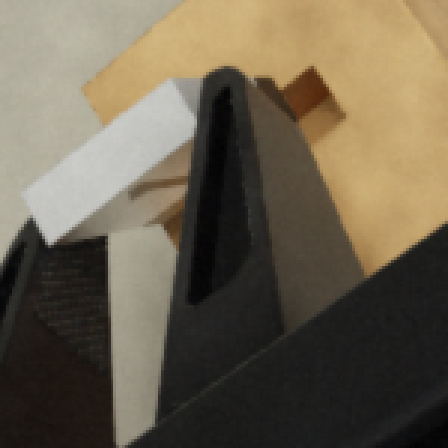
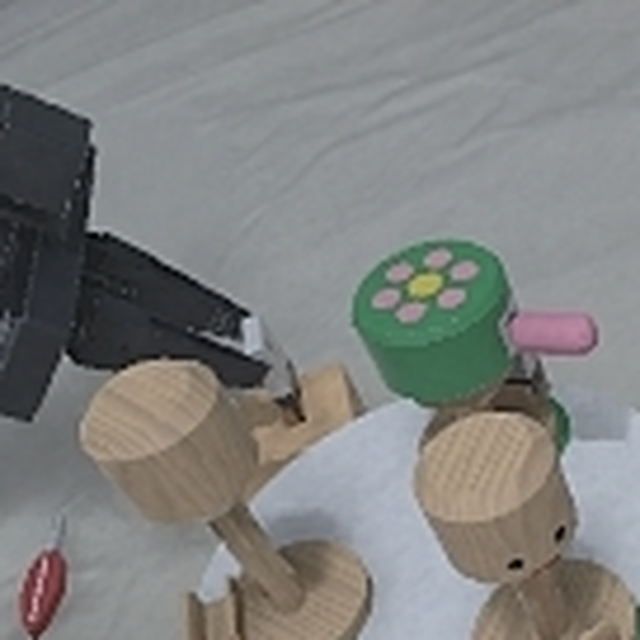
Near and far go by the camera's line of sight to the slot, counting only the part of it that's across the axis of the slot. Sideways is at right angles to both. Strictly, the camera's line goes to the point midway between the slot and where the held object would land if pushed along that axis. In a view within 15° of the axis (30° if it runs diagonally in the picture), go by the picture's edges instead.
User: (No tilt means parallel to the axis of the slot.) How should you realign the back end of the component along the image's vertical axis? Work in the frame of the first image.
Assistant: Tilt it up

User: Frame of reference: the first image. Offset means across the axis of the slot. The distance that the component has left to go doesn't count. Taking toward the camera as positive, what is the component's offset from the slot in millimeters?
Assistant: -3.6 mm

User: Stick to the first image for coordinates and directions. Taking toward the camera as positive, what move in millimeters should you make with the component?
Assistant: 3.6 mm

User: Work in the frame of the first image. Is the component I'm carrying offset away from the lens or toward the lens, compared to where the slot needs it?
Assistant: It's offset away from the lens.

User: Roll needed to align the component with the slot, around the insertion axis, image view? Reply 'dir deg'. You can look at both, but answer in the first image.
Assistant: ccw 2

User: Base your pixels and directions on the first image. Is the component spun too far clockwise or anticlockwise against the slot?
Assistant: clockwise

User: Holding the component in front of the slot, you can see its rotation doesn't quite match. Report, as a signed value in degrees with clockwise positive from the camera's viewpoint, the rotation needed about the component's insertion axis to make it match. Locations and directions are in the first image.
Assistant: -2 degrees
